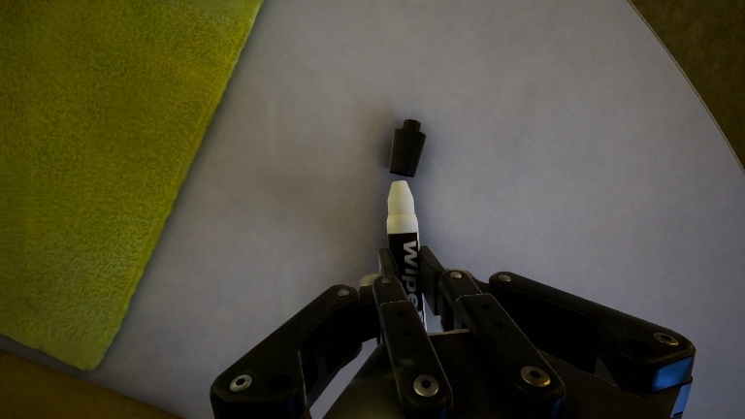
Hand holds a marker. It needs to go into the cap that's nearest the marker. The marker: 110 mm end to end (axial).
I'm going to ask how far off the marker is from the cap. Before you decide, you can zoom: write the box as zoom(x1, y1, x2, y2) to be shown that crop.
zoom(310, 160, 450, 300)
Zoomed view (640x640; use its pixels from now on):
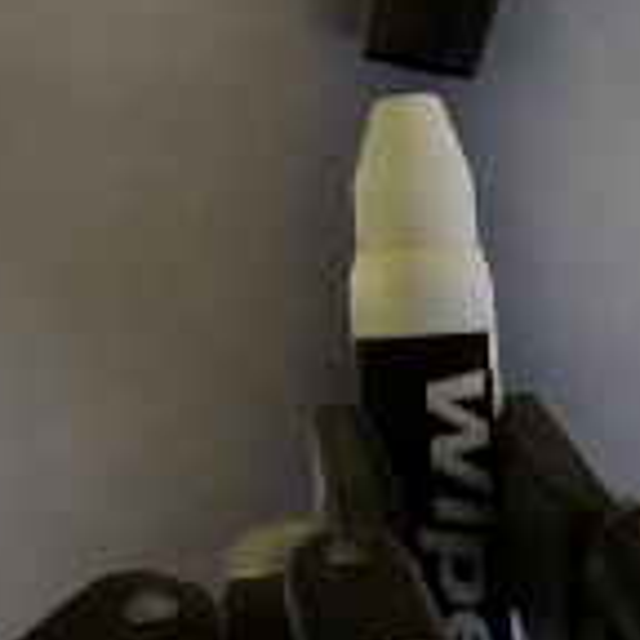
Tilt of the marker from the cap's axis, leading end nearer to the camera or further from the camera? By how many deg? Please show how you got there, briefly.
If it were straight, the marker would be seen about 85° from end-on
It's seen about 81° from end-on
Its rear end leans 85 - 81 = 4° nearer to the camera, so its leading end points further from the camera
Final answer: 4° further
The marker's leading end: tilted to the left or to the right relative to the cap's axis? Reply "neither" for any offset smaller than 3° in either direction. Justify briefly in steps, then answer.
Leading end at [406, 100]
50 mm back along its center line: [435, 513]
If it were straight, that would be at [324, 499]
The difference has a component of 110.1 px to the right
At about 8.28 px/mm, that's 110.1 / 8.28 = 13.3 mm
Its rear end leans asin(13.3 / 50) = 15° that way, so its leading end points to the left
Final answer: left
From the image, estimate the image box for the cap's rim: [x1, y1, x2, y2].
[362, 49, 477, 75]
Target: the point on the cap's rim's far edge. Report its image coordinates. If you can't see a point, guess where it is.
[418, 69]
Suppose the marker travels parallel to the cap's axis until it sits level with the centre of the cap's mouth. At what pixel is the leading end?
[415, 57]
